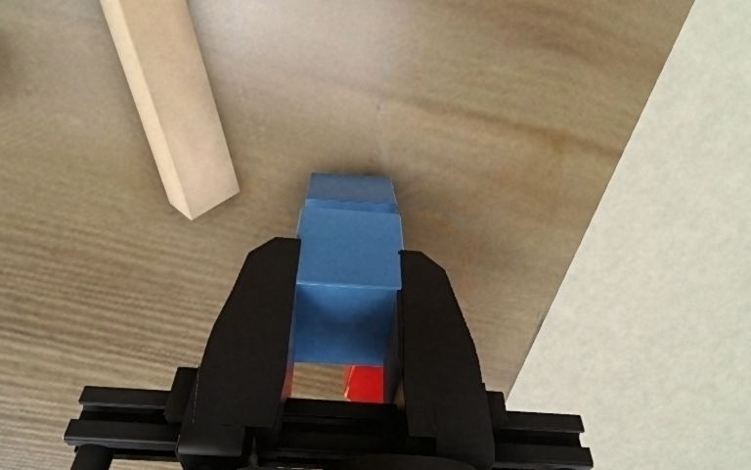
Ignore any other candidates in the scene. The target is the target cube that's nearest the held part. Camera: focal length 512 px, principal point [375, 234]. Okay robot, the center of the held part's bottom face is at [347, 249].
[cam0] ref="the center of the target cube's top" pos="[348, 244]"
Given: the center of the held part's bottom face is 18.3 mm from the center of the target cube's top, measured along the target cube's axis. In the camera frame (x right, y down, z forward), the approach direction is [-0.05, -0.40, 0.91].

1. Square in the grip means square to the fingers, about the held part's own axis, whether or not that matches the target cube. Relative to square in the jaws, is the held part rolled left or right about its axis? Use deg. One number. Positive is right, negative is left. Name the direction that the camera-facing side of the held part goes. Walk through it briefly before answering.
Across its leading end, its midline runs from [300, 246] to [394, 253]
Square in the fingers, that would run from [300, 246] to [394, 253]
So it's rolled about 0°
Answer: 0

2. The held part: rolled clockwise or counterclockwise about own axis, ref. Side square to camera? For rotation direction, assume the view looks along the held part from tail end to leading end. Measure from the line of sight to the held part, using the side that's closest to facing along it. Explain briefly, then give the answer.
Across its leading end, its midline runs from [300, 246] to [394, 253]
Square to the camera, that would run from [300, 247] to [394, 251]
So it's rolled about 2° clockwise
Answer: Clockwise

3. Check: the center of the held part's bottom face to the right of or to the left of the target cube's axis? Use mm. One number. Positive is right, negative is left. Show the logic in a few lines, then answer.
Leading end at [347, 249], target cube at [348, 244]
Gap along the axis ≈ 18.3 mm
Pushed straight on, it lands at [347, 225]
Its miss has a component of 1.3 px left
Scale that way ≈ 3.11 px/mm
Offset = 1.3 / 3.11 = 0.4 mm
Answer: -0.4

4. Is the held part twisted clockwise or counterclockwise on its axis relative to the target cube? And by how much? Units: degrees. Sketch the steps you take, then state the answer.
Across its leading end, its midline runs from [300, 246] to [394, 253]
Matched to the target cube, that would run from [300, 247] to [394, 252]
So it's rolled about 1° clockwise
Answer: Clockwise, 1°

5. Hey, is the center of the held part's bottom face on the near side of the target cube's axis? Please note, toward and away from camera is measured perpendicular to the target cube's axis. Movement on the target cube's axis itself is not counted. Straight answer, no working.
Yes

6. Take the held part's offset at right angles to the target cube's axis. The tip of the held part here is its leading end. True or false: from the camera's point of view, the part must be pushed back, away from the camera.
True

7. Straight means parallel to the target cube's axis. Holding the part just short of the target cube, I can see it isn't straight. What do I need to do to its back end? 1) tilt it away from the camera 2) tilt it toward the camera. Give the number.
2

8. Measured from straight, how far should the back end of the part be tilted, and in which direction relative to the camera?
14°, toward the camera
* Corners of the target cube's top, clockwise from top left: [304, 198], [397, 203], [389, 287], [302, 283]
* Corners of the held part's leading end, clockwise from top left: [300, 205], [401, 213], [388, 288], [299, 282]
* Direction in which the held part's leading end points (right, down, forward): [-0.01, -0.61, 0.79]
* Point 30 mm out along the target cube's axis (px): [349, 291]
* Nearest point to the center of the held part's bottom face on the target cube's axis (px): [348, 270]
